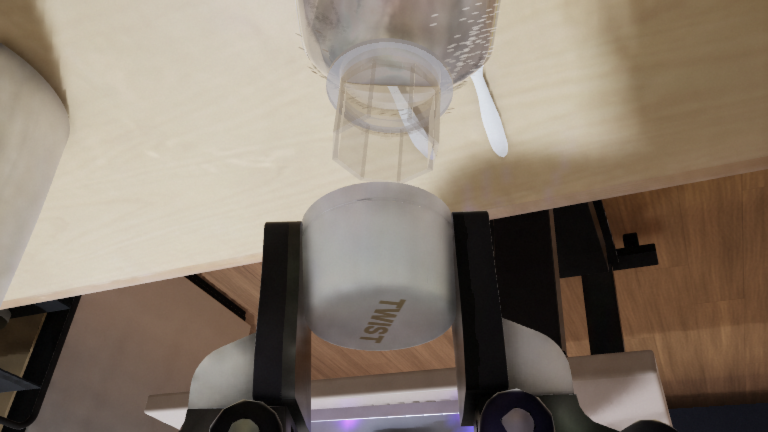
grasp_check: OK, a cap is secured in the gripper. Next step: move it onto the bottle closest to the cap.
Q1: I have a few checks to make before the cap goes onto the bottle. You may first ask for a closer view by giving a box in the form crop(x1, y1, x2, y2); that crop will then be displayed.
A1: crop(170, 0, 560, 390)
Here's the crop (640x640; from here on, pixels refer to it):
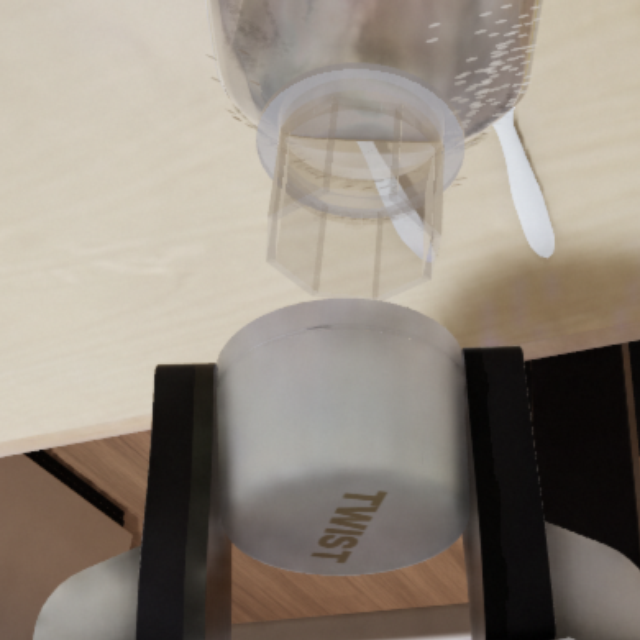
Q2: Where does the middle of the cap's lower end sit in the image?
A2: (340, 374)
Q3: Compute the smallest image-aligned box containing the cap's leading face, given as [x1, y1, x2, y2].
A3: [216, 298, 464, 437]
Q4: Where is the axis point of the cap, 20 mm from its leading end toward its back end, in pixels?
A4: (344, 514)
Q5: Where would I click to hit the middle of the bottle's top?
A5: (352, 248)
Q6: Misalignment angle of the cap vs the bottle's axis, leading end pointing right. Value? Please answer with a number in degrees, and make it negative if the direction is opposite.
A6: -6
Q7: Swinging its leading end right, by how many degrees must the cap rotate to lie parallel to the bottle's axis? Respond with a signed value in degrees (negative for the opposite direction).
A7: 6
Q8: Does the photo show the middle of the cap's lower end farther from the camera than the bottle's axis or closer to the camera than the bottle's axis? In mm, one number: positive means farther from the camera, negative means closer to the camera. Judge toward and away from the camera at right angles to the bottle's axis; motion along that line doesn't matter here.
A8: -5.3
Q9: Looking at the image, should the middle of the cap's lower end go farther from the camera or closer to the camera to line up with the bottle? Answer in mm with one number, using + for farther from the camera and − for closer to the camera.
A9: 5.3
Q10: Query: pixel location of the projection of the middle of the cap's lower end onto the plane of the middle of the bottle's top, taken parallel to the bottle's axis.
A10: (353, 224)
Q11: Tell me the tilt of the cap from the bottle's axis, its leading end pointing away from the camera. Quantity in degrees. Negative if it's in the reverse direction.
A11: 1
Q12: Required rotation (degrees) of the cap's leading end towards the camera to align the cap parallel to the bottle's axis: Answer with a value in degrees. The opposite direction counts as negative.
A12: 1
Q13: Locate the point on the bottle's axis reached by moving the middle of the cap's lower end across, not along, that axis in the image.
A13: (339, 396)
